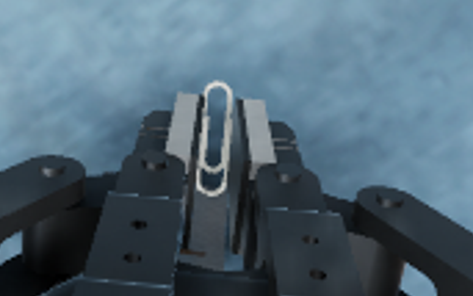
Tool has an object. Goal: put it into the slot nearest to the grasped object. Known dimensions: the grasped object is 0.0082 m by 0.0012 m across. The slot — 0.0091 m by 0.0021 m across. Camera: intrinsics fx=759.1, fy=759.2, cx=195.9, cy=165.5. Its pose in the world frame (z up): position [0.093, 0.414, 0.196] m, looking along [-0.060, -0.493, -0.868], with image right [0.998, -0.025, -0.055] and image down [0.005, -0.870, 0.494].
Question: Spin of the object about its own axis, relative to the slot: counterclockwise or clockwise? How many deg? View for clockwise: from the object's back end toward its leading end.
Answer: Unclear from this view: somewhere between 24° clockwise and 11° counterclockwise. I'd look again from closer, or from another side.
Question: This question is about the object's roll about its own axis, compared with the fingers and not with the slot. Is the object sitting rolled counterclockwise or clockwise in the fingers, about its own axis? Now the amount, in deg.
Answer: Unclear from this view: probably between 7° clockwise and 28° counterclockwise. I'd look again from closer, or from another side.
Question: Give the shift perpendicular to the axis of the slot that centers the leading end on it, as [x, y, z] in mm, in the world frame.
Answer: [-2.8, 0.5, 0.1]
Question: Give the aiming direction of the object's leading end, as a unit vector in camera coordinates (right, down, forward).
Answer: [-0.09, 0.98, 0.19]
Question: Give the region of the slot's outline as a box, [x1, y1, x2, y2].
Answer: [171, 247, 206, 257]
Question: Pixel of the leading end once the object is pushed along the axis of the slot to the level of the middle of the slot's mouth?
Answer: [199, 253]
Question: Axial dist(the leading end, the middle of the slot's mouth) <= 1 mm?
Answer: No
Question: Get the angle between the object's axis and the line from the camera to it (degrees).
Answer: 77°
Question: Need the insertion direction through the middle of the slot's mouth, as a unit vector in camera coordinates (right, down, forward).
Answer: [-0.14, 0.86, 0.50]
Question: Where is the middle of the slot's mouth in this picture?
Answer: [188, 252]
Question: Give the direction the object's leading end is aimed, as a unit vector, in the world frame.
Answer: [-0.10, -0.94, 0.32]
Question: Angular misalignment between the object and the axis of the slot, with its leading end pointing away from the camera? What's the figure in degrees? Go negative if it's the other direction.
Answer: -19
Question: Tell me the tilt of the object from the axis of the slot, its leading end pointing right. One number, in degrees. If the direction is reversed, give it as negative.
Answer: 4
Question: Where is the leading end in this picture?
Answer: [209, 195]
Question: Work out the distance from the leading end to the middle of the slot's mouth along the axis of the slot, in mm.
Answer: 18.2 mm
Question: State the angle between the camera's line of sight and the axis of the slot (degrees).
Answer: 54°
